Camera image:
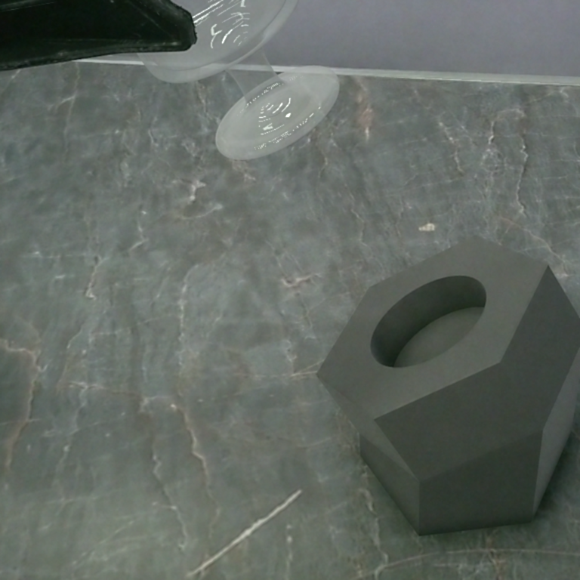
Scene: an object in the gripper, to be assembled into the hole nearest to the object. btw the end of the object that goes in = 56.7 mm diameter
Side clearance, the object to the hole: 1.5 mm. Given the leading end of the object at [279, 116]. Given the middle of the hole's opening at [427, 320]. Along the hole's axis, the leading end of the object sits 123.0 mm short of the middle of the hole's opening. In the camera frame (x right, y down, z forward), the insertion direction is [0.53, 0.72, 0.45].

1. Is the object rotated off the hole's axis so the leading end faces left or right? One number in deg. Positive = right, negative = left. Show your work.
Leading end at [279, 116]
50 mm back along its center line: [217, 15]
If it were straight, that would be at [211, 15]
The difference has a component of 5.3 px right
At about 2.59 px/mm, that's 5.3 / 2.59 = 2.0 mm
Its back end leans asin(2.0 / 50) = 2° that way, so its leading end points left
Answer: -2
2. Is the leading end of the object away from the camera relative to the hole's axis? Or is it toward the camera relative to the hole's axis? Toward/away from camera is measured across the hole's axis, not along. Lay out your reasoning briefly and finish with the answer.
Leading end at [279, 116], hole at [427, 320]
Gap along the axis ≈ 123.0 mm
Pushed straight in, it lands at [423, 329]
Its miss has a component of 5.9 px toward the camera
Scale that way ≈ 1.16 px/mm
Offset = 5.9 / 1.16 = 5.1 mm
Answer: Toward
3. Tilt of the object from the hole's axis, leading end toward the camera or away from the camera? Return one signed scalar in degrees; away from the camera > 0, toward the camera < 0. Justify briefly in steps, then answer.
Leading end at [279, 116]
50 mm back along its center line: [217, 15]
If it were straight, that would be at [211, 15]
The difference has a component of 3.2 px toward the camera
At about 0.64 px/mm, that's 3.2 / 0.64 = 5.0 mm
Its back end leans asin(5.0 / 50) = 6° that way, so its leading end points away from the camera
Answer: +6
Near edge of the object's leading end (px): [296, 142]
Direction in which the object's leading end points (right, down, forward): [0.47, 0.70, 0.54]
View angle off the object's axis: 65°
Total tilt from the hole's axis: 6°
